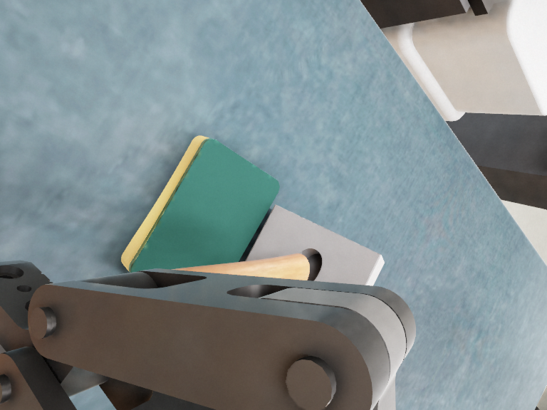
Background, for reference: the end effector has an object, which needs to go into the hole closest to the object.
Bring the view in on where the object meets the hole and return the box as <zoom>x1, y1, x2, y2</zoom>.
<zoom>250, 220, 350, 320</zoom>
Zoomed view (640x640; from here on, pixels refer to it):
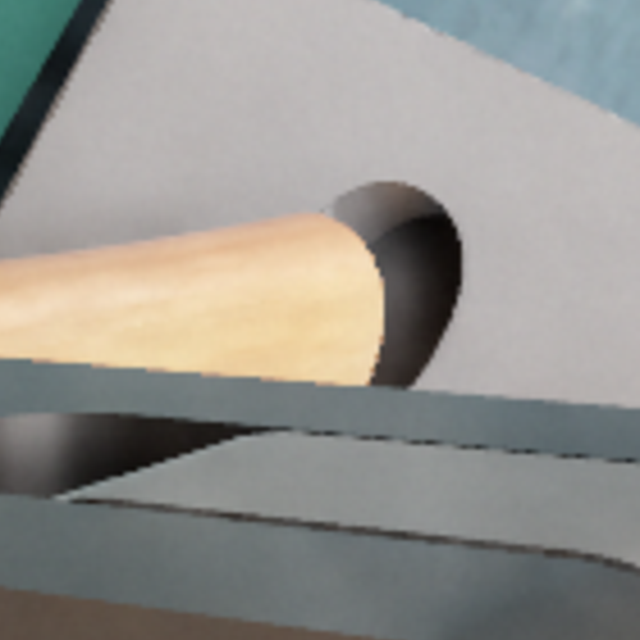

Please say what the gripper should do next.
Swing the object's rear end 13 deg right and 11 deg toward the top of the picture, pivoting on its leading end. Move the object 1.0 mm right and 6.9 mm toward the top of the picture. Then slide it straight in.

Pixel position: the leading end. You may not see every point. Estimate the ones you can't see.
[294, 339]

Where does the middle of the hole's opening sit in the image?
[360, 301]

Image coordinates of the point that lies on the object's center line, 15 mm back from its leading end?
[225, 356]

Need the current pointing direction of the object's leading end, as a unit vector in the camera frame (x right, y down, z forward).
[0.51, 0.04, 0.86]

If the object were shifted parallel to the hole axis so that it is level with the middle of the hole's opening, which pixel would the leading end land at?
[353, 361]

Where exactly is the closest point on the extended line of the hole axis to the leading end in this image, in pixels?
[302, 274]
